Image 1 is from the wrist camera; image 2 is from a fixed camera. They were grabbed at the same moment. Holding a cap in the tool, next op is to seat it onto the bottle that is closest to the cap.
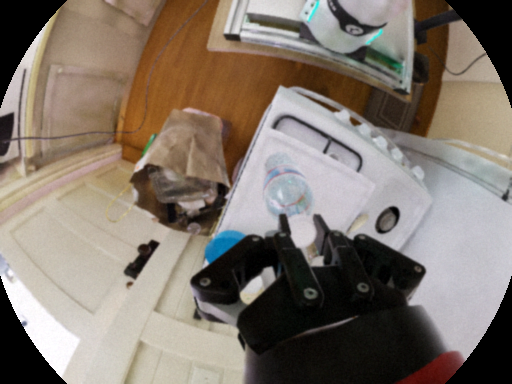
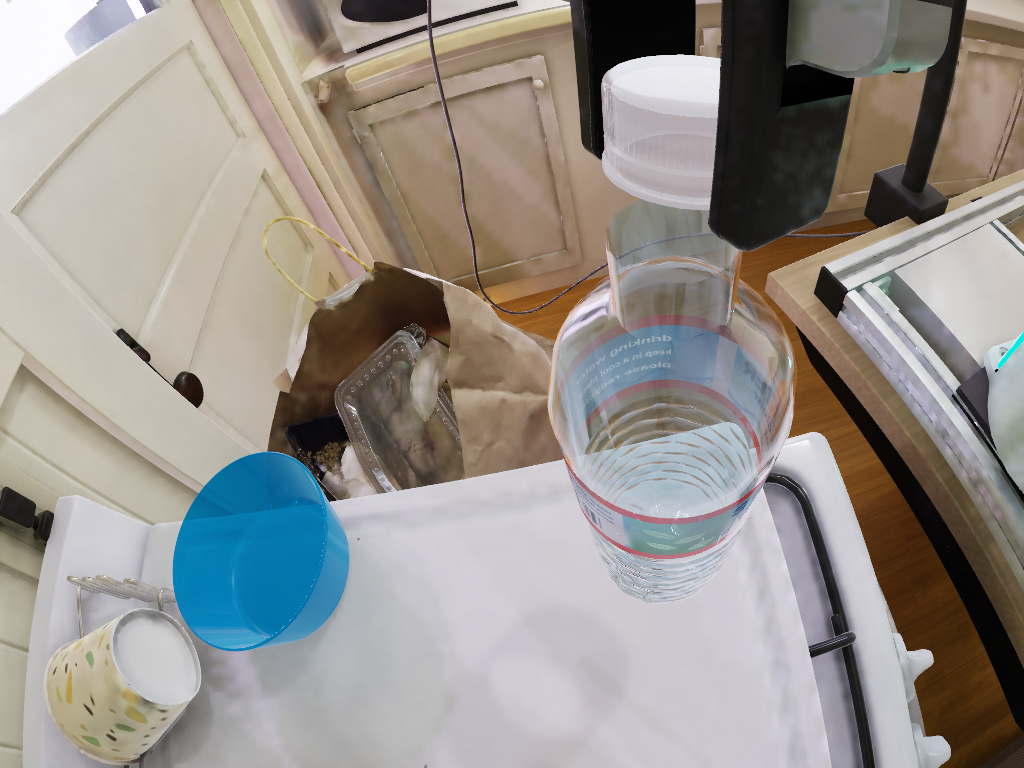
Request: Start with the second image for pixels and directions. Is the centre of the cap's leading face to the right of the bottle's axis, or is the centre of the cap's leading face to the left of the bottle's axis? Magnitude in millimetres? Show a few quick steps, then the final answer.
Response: Leading end at (690,163), bottle at (673,234)
Gap along the axis ≈ 13.5 mm
Pushed straight on, it lands at (690,228)
Its miss has a component of 17.1 px to the right
Scale that way ≈ 5.63 px/mm
Offset = 17.1 / 5.63 = 3.0 mm
Answer: right, 3.0 mm
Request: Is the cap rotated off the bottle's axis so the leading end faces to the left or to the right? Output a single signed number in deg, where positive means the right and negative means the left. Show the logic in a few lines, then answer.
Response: Leading end at (690,163)
10 mm back along its center line: (692,106)
If it were straight, that would be at (688,108)
The difference has a component of 3.5 px to the right
At about 6.67 px/mm, that's 3.5 / 6.67 = 0.5 mm
Its back end leans asin(0.5 / 10) = 3° that way, so its leading end points to the left
Answer: -3
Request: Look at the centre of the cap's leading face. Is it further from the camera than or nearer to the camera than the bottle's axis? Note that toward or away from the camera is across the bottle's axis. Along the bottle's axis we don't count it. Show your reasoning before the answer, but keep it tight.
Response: The second image: leading end at (690,163), bottle at (673,234)
The first image: leading end at (299,227), bottle at (295,222)
Let g be the gap along the axis, d the offset away from the second image's camera, and s the offset to the right in the second image
s ≈ 3.0 mm
In the second image it looks 11.5 mm out along the axis: 0.77 g + 0.64 d - 0.01 s = 11.5
In the first image it looks 5.1 mm out along the axis: 0.56 g - 0.73 d - 0.39 s = 5.1
Solving: g = 13.5 mm, d = 1.8 mm
Answer: further
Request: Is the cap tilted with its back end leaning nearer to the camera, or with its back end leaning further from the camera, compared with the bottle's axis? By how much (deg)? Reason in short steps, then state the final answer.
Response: If it were straight, the cap would be seen about 58° from end-on
It's seen about 63° from end-on
Its back end leans 63 - 58 = 5° further from the camera, so its leading end points nearer to the camera
Answer: further, 5 degrees
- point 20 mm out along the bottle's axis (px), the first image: (299,234)
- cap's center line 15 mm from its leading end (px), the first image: (301,235)
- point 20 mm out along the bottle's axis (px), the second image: (669,133)
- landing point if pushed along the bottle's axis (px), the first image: (296,219)
